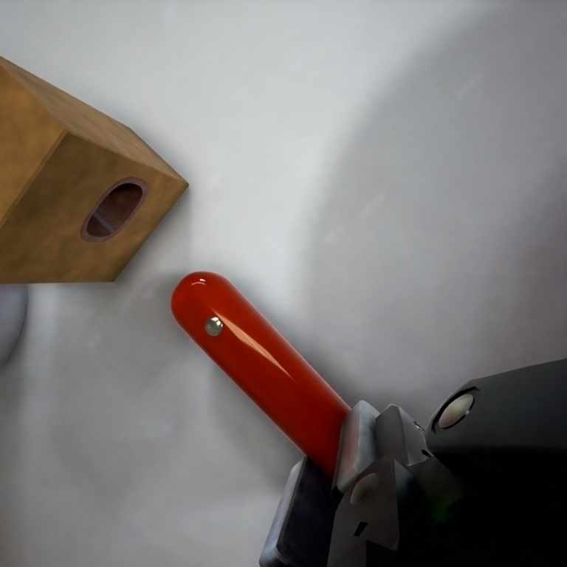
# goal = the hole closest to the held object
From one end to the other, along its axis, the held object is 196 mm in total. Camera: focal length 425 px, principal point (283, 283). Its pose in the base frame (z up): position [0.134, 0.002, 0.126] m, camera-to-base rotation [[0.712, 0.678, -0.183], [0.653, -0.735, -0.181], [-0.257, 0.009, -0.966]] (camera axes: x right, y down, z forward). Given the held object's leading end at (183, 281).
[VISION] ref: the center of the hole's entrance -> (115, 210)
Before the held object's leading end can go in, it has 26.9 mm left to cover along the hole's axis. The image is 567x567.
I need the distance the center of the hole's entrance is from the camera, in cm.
12.8 cm

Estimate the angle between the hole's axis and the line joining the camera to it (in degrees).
58°

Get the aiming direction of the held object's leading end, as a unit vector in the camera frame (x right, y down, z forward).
[-0.71, -0.68, 0.19]

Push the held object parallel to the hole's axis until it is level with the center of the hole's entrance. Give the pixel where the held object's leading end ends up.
(120, 217)

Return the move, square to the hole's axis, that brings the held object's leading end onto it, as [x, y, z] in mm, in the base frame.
[0.0, 1.7, 3.8]

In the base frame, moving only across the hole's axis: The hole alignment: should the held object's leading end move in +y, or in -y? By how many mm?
+y, 1.7 mm

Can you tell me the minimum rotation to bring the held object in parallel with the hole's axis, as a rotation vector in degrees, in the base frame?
[0, 1, 0]

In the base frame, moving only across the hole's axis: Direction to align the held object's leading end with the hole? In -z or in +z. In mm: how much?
+z, 3.8 mm

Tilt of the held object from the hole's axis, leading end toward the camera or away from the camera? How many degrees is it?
away, 1°

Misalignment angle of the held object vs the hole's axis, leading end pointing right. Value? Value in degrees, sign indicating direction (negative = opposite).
+1

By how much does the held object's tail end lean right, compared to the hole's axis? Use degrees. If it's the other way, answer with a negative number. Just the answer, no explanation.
-1

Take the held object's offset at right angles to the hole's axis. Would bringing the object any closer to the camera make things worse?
No

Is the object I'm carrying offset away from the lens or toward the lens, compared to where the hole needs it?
It's offset away from the lens.

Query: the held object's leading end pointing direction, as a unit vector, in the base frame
[-1.00, 0.01, -0.01]
